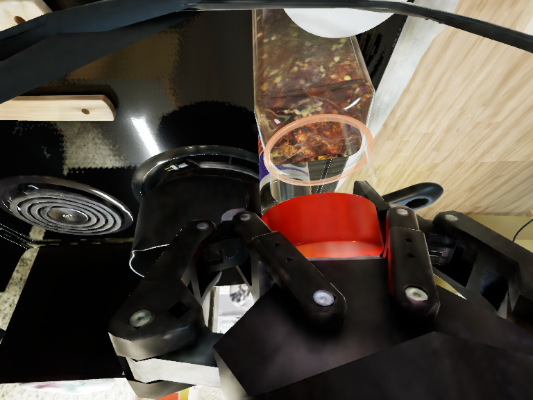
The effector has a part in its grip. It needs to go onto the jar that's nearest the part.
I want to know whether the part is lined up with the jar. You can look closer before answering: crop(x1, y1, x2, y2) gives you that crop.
crop(160, 70, 410, 320)
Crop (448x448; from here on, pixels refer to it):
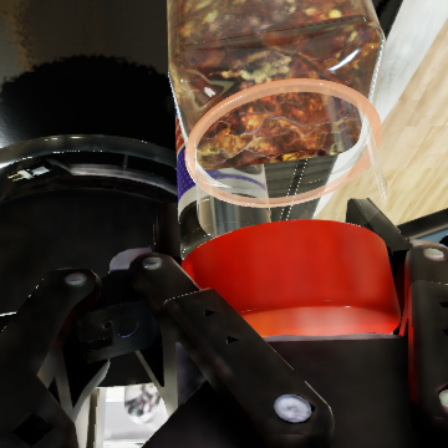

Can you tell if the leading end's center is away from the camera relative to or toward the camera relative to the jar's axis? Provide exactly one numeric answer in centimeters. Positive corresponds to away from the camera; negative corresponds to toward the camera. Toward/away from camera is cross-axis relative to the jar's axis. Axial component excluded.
1.01

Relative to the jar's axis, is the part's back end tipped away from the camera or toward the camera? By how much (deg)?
Away, 3.5 degrees

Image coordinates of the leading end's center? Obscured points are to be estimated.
(280, 266)

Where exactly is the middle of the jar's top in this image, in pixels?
(281, 156)

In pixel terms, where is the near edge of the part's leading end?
(271, 221)

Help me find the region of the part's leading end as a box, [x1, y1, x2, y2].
[180, 218, 386, 299]

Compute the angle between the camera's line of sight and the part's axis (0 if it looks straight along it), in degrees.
68.3 degrees

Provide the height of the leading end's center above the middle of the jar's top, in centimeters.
2.96 cm

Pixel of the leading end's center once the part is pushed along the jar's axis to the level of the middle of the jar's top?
(268, 179)

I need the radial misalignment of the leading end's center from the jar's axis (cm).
1.12 cm
